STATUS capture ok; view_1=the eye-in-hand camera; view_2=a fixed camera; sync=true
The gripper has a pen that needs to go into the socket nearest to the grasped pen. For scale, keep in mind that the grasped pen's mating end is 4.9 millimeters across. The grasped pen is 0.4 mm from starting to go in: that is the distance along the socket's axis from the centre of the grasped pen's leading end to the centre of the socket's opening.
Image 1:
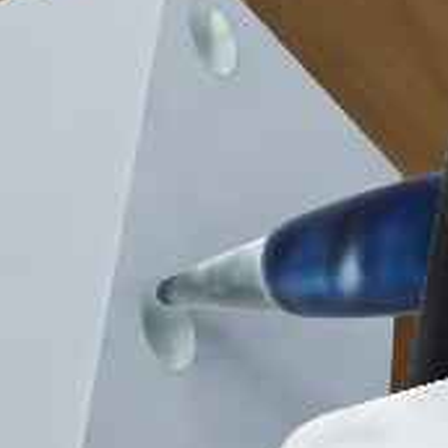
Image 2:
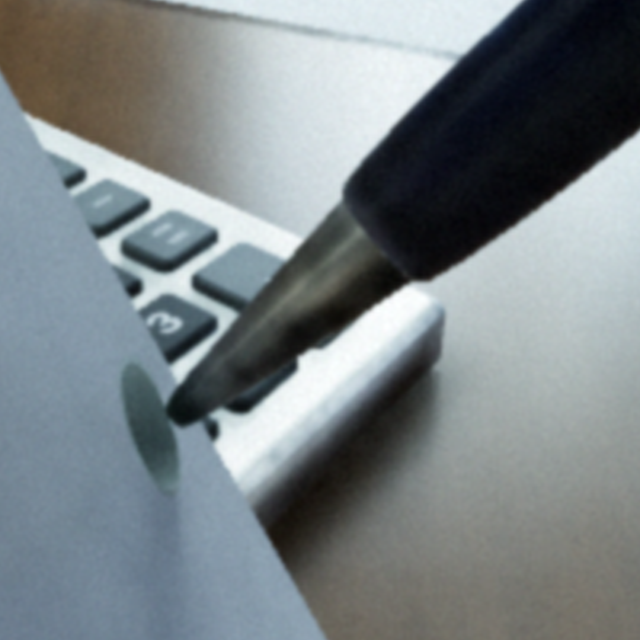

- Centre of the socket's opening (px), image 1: x=169, y=325
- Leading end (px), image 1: x=160, y=294
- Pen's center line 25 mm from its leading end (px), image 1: x=363, y=259
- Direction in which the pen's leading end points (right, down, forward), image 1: [-0.78, 0.21, 0.60]
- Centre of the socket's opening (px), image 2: x=151, y=425
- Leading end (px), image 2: x=170, y=419
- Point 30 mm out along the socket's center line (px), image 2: x=632, y=242
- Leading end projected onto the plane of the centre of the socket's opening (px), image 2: x=165, y=422
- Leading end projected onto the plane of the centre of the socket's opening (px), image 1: x=156, y=295
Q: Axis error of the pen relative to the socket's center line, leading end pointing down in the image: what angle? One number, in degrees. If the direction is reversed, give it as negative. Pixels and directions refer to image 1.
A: -6
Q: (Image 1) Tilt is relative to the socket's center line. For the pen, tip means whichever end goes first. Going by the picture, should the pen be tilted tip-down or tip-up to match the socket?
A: tip-down
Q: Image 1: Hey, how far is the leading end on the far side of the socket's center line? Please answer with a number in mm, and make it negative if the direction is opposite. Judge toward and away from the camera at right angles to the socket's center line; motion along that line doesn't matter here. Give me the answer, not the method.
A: -0.5
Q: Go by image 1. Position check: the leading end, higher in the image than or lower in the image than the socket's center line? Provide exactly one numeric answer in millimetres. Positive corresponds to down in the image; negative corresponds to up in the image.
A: -2.8
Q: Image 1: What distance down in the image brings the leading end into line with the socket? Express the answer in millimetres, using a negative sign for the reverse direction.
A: +2.8
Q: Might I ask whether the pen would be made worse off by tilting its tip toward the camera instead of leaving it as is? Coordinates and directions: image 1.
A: No
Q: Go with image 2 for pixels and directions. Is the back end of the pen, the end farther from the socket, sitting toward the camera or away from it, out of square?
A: Toward the camera
